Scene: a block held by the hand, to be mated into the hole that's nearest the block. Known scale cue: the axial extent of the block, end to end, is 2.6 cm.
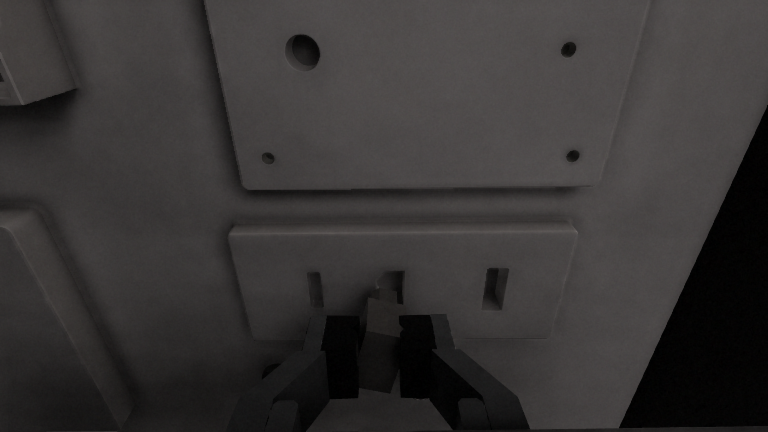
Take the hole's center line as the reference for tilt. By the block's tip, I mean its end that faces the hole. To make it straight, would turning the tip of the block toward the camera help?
Yes
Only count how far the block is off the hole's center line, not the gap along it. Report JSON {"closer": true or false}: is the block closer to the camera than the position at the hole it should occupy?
{"closer": false}
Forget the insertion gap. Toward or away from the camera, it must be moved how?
Toward the camera
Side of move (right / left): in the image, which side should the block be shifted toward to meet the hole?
Right
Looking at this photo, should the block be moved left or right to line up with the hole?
It should be moved right.
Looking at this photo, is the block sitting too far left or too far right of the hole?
It's sitting too far left.
